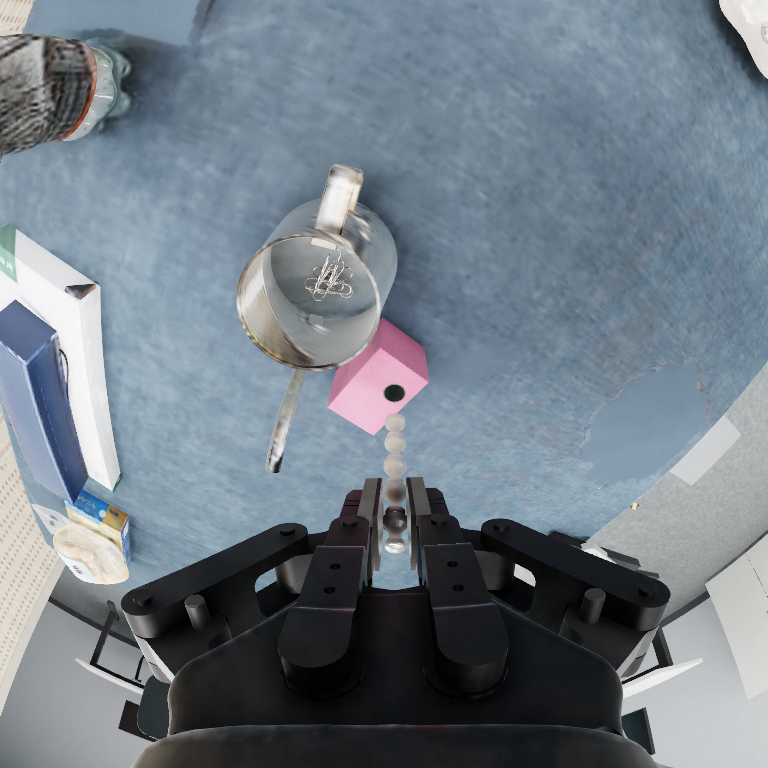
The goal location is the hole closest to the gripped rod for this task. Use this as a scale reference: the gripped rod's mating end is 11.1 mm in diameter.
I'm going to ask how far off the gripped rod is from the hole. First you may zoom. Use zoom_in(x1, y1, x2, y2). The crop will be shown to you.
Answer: zoom_in(330, 350, 440, 460)
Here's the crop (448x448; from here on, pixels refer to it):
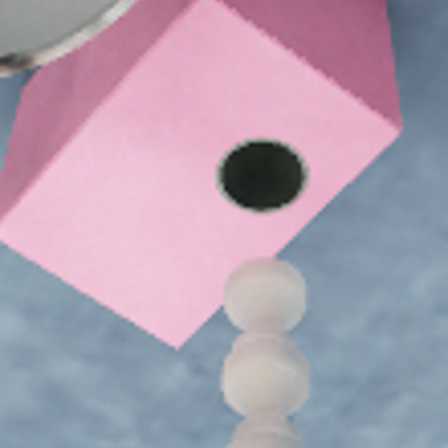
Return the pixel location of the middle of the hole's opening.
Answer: (262, 176)
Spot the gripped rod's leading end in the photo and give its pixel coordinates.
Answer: (265, 285)
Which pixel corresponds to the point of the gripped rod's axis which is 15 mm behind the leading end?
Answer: (265, 362)
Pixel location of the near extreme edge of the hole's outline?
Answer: (262, 141)
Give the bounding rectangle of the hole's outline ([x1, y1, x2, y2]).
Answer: [220, 141, 304, 210]
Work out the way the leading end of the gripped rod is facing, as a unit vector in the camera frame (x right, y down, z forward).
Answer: [0.02, -0.57, 0.82]
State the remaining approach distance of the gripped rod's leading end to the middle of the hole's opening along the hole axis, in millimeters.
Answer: 21.3 mm
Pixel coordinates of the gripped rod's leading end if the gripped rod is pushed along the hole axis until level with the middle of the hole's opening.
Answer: (265, 192)
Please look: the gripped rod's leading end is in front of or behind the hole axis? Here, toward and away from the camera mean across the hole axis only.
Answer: behind
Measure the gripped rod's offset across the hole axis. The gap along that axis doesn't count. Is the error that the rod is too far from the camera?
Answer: Yes
